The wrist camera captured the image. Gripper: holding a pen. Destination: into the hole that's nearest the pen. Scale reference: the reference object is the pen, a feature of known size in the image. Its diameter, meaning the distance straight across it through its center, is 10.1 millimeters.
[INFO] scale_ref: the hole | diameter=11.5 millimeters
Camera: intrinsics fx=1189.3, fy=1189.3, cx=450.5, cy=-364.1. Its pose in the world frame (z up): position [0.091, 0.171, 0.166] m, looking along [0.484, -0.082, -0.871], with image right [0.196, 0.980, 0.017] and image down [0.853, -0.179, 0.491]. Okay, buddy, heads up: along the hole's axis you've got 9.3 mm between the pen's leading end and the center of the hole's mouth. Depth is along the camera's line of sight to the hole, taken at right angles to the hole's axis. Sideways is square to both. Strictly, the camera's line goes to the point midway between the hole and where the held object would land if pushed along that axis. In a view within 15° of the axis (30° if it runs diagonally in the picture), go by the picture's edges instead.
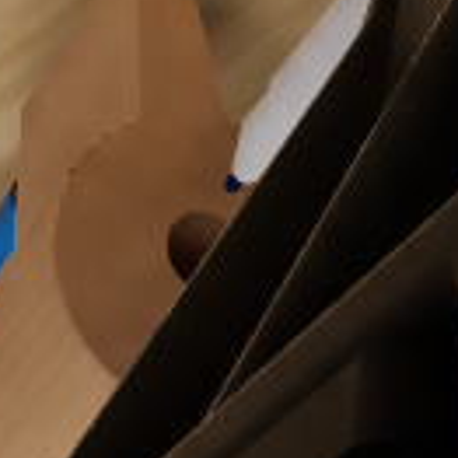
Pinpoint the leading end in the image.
(229, 187)
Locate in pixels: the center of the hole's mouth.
(205, 250)
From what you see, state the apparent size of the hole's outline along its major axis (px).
84 px
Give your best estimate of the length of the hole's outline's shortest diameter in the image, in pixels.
71 px
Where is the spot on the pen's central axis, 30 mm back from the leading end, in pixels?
(329, 70)
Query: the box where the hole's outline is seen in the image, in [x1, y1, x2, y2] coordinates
[167, 211, 242, 291]
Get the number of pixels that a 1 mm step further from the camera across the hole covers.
6.3
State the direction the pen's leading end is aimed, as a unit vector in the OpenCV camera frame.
[-0.51, 0.72, 0.47]
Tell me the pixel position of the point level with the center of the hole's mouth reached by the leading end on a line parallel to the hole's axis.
(200, 223)
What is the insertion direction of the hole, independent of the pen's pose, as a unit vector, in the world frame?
[0.73, -0.69, 0.00]
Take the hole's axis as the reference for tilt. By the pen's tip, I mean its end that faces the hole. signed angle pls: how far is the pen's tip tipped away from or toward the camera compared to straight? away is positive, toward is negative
+4°
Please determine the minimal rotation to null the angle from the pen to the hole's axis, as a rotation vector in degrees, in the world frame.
[-2, -3, -1]
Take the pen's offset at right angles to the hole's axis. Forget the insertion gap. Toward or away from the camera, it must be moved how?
Toward the camera
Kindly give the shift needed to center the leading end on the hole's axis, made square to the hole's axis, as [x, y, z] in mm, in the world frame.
[0.9, 1.0, 3.6]
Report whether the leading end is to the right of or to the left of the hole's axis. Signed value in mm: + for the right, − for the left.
-2.9
